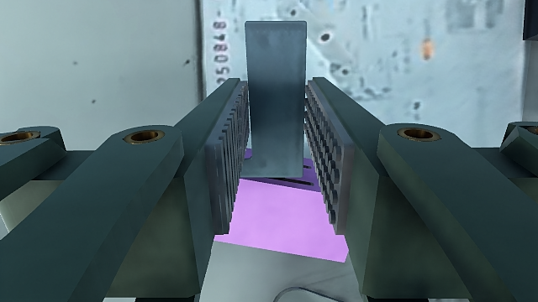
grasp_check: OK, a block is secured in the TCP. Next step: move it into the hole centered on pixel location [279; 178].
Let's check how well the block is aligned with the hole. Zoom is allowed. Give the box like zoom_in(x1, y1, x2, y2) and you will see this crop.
zoom_in(100, 0, 390, 290)
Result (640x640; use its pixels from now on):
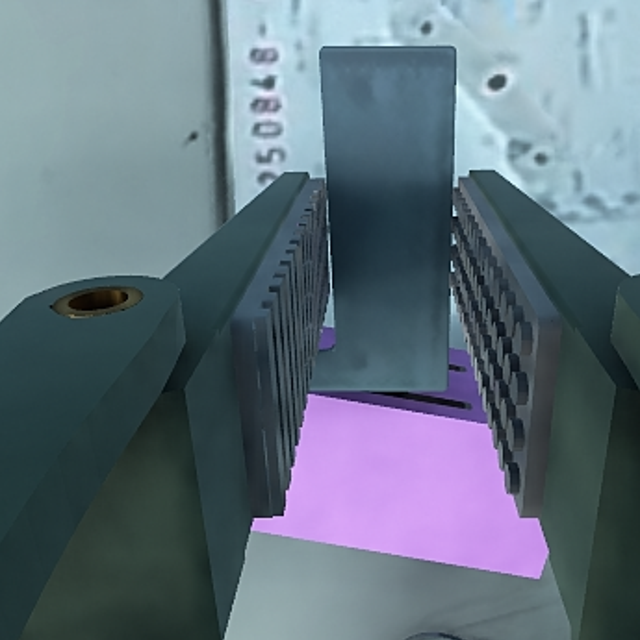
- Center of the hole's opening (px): (397,393)
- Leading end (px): (376,391)
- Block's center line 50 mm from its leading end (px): (383,138)
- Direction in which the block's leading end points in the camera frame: [-0.02, 0.92, 0.40]
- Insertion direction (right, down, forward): [-0.16, 0.90, 0.41]
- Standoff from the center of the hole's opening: 4.1 mm
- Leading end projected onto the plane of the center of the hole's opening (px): (373,408)
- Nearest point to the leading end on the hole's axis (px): (400,377)

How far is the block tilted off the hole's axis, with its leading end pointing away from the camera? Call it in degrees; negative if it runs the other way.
0

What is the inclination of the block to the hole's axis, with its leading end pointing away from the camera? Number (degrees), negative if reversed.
0

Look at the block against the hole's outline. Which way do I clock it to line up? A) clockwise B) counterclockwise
A

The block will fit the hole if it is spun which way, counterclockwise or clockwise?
clockwise

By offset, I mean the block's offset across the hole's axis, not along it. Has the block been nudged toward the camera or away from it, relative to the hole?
Toward it

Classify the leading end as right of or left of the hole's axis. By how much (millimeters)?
Left, 4.3 mm

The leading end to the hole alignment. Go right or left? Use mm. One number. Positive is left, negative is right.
-4.3

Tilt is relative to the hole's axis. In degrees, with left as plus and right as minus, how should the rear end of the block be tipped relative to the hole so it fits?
-8°

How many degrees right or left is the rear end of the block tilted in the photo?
8° left.

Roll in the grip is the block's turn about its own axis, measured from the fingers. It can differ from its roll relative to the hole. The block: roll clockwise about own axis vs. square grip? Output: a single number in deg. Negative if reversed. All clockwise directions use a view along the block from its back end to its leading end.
0

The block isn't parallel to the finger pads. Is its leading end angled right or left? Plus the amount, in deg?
Left, 2°
